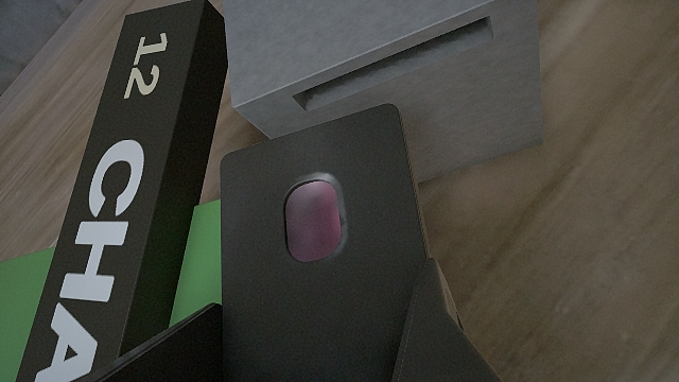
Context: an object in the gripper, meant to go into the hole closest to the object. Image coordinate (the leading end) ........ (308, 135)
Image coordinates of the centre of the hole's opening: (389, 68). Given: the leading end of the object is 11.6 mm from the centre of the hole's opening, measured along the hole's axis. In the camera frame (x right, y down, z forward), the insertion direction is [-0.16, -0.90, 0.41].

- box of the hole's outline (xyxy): [291, 15, 494, 112]
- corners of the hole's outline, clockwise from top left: (291, 96), (489, 15), (494, 38), (306, 112)
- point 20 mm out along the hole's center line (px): (403, 122)
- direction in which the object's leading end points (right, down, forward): [-0.11, -0.91, 0.40]
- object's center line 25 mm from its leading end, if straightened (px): (319, 206)
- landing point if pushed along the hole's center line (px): (303, 105)
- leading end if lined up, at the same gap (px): (397, 99)
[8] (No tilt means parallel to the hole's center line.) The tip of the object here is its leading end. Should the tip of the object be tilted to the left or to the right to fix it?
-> The tip should be tilted to the left.
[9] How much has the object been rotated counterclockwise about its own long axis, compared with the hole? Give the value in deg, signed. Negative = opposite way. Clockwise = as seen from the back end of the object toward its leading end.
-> -1.0
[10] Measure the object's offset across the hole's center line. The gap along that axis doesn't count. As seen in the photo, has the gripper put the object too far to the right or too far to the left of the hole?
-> It has put it too far to the left.
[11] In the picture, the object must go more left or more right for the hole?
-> More right
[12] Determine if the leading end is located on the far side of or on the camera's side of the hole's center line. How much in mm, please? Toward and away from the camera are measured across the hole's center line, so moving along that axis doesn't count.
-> 9.2 mm to the far side
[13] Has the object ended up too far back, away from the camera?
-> Yes
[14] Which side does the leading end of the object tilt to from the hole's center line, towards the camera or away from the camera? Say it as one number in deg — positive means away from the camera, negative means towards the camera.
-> -0.4
